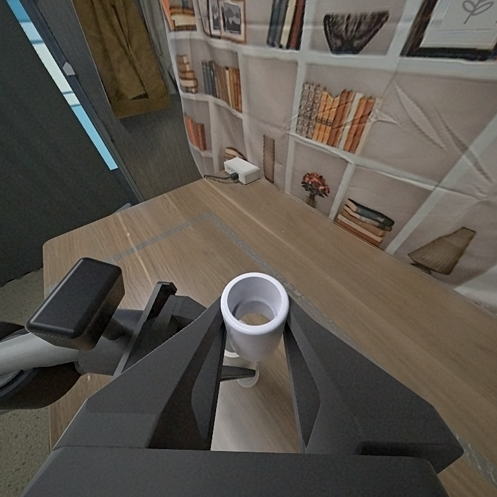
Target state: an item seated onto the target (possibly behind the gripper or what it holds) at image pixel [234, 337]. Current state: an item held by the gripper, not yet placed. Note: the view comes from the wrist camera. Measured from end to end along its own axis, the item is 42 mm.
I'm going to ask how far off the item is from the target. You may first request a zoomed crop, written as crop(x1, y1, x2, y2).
crop(190, 280, 320, 410)
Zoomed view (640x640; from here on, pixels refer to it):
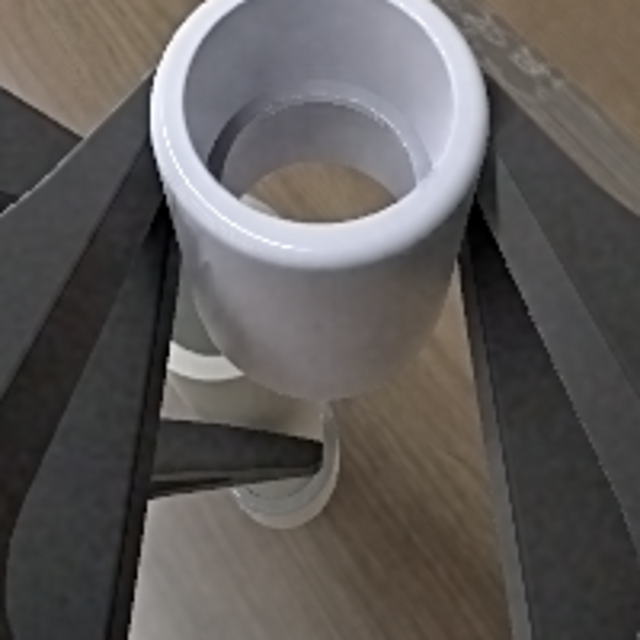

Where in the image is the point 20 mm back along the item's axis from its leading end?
(318,190)

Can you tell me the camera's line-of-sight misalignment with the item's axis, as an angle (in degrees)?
21

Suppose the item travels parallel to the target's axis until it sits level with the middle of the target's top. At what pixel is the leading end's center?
(321,293)

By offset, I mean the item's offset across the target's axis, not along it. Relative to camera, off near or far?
Near

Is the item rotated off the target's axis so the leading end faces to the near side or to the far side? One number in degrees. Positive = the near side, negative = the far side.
4

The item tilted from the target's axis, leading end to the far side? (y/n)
No

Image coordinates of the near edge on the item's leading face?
(358,397)

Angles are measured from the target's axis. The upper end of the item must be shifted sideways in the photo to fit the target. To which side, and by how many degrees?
Left, 3°

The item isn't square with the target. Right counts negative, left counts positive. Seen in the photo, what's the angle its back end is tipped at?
-3°

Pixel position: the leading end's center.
(319,258)

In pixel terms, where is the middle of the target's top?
(217,279)

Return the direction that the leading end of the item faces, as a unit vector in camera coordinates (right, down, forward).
[0.03, 0.71, 0.71]

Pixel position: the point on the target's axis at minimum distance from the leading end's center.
(203,243)

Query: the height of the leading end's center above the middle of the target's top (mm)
16.6

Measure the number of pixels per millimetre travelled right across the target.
7.0
